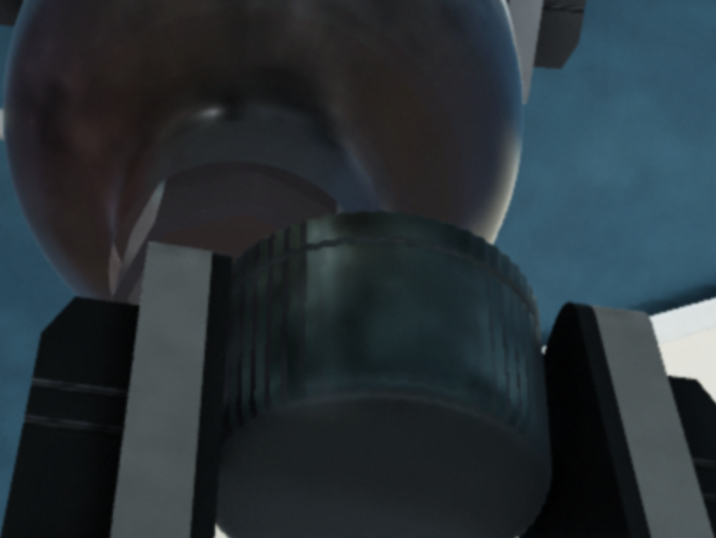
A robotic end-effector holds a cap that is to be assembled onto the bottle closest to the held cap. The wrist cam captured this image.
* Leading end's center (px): x=374, y=326
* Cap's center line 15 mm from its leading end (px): x=376, y=461
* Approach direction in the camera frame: [-0.06, -0.52, 0.85]
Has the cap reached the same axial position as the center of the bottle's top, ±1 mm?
No
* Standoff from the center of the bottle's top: 16 mm
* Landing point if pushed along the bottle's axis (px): x=375, y=251
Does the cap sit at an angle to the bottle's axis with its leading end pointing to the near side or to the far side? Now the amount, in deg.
Near side, 21.0°
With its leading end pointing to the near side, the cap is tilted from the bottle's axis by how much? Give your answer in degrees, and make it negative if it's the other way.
21.0
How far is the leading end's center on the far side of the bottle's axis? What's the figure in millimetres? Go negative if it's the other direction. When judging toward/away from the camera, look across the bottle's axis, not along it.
-8
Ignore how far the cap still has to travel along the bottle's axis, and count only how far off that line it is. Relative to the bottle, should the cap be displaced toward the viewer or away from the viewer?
Away from the viewer
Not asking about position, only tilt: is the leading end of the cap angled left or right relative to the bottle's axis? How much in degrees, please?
Left, 3.4°
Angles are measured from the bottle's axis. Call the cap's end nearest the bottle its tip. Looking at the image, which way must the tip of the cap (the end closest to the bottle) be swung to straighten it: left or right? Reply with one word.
right
